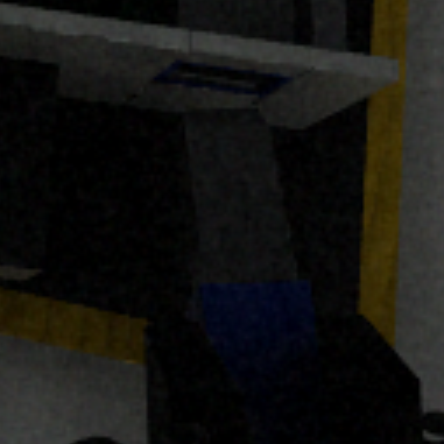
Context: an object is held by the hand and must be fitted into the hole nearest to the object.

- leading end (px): [217, 116]
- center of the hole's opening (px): [222, 79]
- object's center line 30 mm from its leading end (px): [254, 351]
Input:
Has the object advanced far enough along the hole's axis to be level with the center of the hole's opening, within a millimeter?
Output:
no
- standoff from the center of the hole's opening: 6.0 mm
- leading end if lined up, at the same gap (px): [222, 122]
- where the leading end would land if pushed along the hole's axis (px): [217, 73]
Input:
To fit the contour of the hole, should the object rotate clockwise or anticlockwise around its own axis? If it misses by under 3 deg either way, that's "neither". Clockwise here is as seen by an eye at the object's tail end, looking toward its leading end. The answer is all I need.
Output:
clockwise
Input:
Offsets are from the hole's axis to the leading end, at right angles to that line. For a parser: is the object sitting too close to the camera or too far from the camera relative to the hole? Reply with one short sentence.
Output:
It is too close to the camera.
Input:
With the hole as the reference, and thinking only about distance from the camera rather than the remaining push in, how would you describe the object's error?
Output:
Closer to the camera than the target
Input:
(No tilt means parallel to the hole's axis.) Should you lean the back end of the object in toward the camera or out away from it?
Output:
away
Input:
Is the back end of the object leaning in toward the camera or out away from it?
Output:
toward
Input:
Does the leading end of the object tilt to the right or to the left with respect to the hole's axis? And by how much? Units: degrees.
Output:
left, 9.3 deg
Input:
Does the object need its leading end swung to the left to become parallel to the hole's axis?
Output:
no
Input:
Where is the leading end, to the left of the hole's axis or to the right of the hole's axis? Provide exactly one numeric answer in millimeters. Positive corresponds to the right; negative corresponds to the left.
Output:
-0.6
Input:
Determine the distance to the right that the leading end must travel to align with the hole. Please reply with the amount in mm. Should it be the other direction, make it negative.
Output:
0.6
